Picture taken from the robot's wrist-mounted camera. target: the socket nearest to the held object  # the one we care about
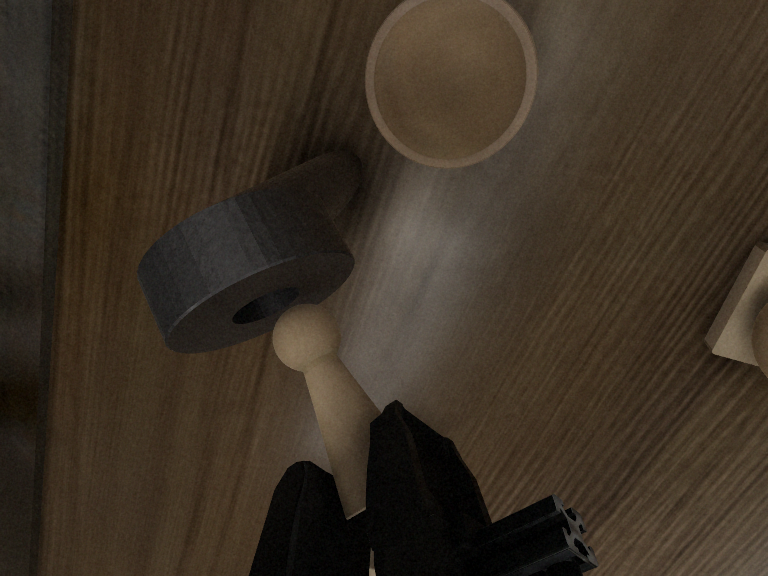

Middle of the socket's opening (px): (266, 306)
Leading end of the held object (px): (292, 309)
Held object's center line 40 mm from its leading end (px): (352, 427)
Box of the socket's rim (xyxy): [232, 287, 299, 324]
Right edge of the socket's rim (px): (299, 290)
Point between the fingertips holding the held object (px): (373, 453)
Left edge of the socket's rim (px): (233, 322)
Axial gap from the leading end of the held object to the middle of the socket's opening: 6.2 mm
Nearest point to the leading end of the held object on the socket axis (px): (275, 323)
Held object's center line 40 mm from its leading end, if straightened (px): (352, 428)
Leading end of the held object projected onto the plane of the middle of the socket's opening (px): (284, 292)

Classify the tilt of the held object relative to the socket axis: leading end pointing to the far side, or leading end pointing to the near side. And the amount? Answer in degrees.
Far side, 7°

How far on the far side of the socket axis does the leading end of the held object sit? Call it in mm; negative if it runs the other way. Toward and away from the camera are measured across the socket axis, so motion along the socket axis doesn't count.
-5.6

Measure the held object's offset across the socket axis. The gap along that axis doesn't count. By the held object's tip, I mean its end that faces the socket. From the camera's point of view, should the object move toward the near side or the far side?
Toward the far side.

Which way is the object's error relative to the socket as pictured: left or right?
Right

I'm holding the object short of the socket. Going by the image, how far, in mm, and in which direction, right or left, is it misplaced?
6.7 mm, right
